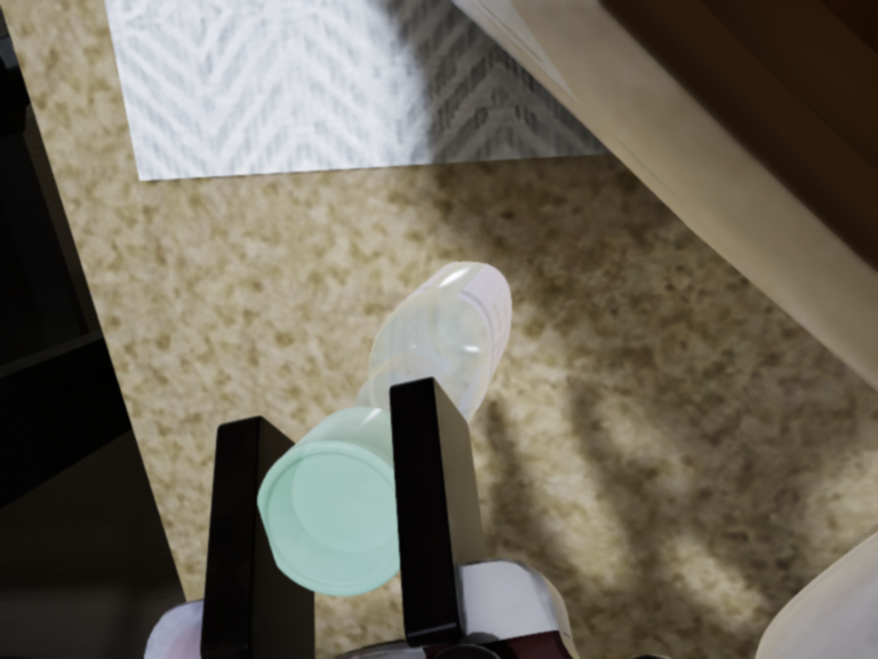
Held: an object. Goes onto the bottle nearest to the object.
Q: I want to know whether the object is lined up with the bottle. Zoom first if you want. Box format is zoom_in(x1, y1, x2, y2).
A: zoom_in(230, 260, 520, 550)
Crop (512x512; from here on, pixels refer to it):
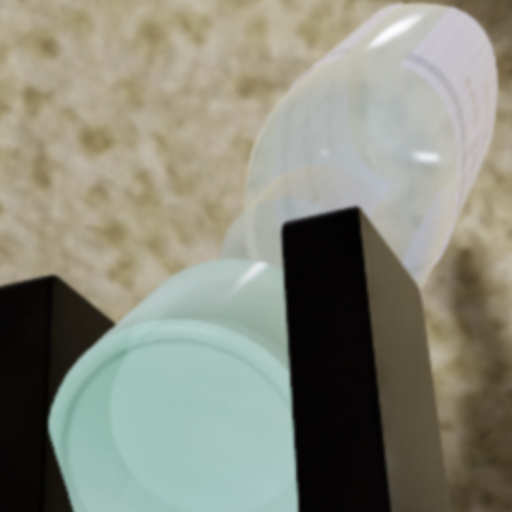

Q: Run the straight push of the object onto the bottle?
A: No. Tilt the object's rear end 5° left and 7° down in the image, pivoting on its leading end. Shift the object 1.0 mm left and 1.3 mm up in the image. Then slide it straight on.
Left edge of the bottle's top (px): (218, 265)
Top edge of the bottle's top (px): (293, 197)
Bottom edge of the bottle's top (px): (295, 345)
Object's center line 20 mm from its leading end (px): (184, 458)
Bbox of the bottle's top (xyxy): [218, 197, 372, 345]
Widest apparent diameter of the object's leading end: 239 px
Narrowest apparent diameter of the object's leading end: 221 px
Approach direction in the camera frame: [0.22, -0.27, 0.94]
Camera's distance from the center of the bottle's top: 14.1 cm
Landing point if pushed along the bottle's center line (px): (302, 283)
